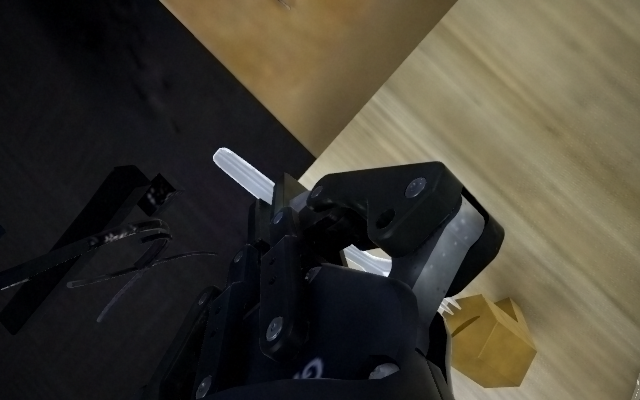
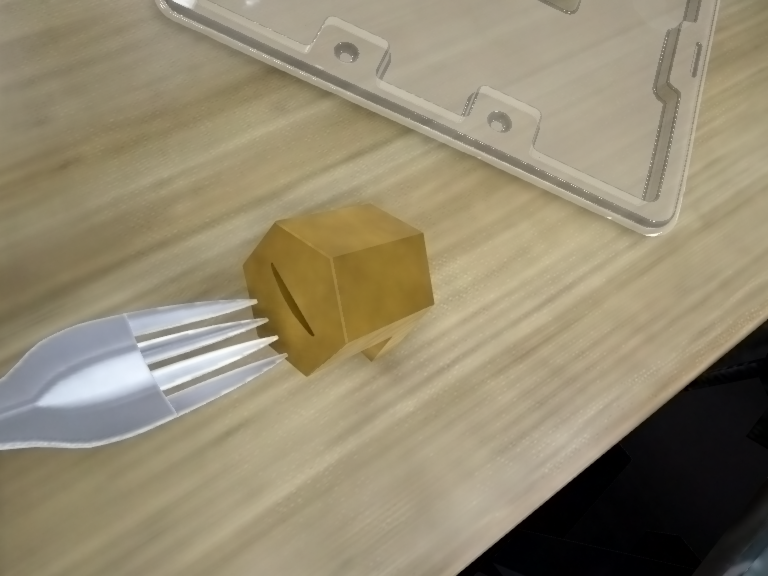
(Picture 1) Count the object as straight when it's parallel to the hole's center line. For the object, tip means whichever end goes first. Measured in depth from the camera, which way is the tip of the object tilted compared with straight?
Away from the camera
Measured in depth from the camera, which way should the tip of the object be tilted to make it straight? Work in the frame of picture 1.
Toward the camera
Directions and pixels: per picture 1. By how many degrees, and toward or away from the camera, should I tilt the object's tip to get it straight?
4 degrees, toward the camera.
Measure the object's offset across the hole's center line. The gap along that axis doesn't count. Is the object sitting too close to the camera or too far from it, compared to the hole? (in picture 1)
Too far
